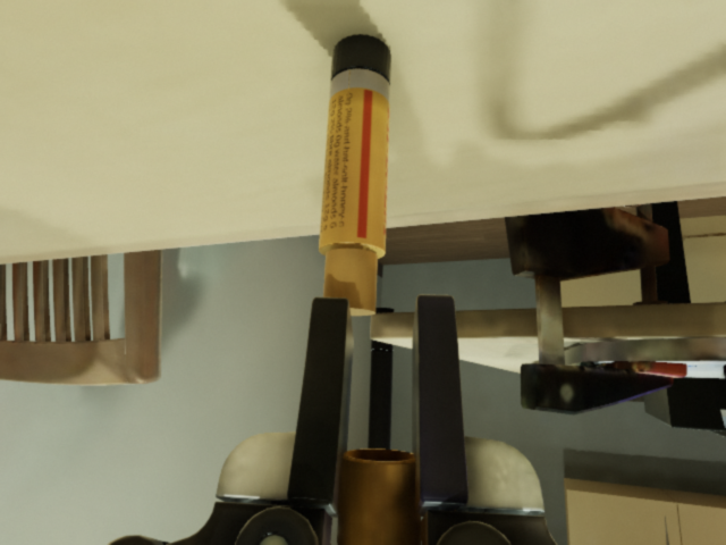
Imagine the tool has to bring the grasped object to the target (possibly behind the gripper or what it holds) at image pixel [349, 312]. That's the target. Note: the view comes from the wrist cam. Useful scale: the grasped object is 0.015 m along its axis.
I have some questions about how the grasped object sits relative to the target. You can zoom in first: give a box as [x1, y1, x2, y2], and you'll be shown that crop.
[160, 155, 550, 545]
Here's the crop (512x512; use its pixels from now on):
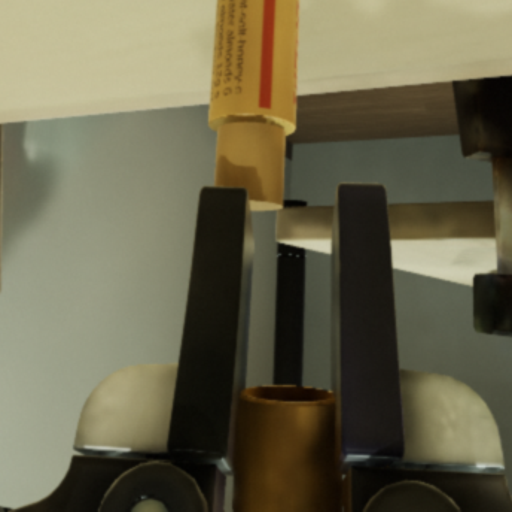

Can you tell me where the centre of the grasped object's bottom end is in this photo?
(289, 393)

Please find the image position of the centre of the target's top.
(248, 205)

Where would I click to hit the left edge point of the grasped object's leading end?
(236, 391)

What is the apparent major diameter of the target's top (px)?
70

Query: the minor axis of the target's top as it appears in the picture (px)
10

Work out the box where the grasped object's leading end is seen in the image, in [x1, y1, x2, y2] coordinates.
[236, 384, 342, 403]

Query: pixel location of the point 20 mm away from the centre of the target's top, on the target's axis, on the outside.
(241, 332)

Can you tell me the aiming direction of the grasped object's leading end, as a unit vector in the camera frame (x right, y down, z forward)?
[0.03, -0.97, 0.23]

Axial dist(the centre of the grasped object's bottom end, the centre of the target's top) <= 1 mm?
No

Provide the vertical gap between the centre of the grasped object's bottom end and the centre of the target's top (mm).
27.8

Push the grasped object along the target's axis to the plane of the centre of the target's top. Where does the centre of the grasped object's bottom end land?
(294, 202)

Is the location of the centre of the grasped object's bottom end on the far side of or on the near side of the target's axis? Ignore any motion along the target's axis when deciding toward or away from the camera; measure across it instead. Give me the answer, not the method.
Near side

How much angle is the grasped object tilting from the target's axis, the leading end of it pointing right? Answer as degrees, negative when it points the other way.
-1
